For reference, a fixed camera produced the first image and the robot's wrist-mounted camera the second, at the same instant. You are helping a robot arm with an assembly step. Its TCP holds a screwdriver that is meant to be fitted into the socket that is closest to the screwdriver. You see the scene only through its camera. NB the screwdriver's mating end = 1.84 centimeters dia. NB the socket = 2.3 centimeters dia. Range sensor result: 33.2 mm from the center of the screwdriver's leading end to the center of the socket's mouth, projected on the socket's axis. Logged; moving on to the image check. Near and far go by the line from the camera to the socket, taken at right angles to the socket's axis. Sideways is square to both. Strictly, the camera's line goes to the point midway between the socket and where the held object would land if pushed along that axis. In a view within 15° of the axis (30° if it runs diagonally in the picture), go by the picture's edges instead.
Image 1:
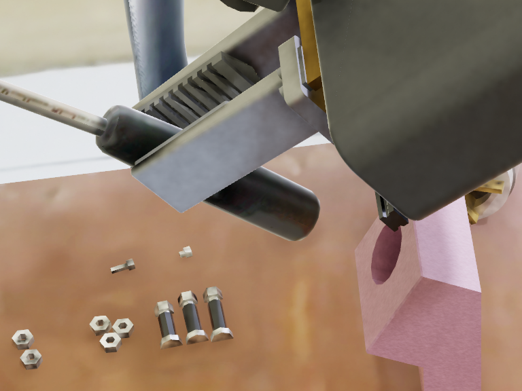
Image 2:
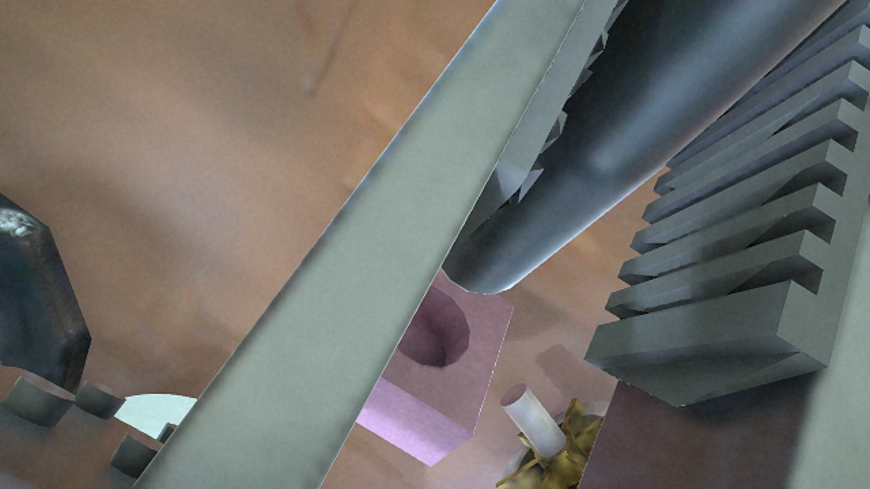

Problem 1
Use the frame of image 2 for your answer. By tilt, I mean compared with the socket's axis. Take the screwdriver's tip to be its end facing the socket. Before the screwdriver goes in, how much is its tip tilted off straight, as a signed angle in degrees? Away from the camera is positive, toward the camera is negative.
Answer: +11°
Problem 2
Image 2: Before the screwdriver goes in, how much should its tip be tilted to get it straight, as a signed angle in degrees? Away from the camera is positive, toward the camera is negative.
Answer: -11°
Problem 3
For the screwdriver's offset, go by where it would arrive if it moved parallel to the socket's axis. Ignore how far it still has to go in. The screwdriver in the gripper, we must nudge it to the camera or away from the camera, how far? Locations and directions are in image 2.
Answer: Away from the camera, 8.8 mm.
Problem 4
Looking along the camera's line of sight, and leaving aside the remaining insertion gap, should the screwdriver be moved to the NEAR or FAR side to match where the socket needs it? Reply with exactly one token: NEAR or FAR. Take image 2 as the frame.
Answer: FAR
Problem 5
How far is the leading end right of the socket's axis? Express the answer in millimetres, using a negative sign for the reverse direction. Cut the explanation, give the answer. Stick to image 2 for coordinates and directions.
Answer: -1.9
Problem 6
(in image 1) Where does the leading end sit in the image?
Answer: (308, 219)
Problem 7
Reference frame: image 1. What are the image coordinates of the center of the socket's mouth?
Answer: (386, 252)
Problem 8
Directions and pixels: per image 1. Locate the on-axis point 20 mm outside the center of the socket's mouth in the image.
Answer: (333, 237)
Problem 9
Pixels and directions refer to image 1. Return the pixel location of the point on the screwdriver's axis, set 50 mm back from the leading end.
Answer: (181, 163)
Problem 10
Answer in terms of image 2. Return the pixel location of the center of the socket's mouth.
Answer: (428, 323)
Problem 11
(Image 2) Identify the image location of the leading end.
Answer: (471, 257)
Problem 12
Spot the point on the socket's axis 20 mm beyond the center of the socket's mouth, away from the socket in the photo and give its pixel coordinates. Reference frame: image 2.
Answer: (467, 277)
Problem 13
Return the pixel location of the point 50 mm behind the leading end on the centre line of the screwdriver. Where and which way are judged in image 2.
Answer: (650, 54)
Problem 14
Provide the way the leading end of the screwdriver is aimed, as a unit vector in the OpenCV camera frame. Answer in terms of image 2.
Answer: [-0.34, 0.47, 0.81]
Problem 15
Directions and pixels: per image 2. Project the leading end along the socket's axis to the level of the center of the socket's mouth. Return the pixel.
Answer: (402, 340)
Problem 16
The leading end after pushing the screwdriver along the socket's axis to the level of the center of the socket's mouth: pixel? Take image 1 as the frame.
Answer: (398, 244)
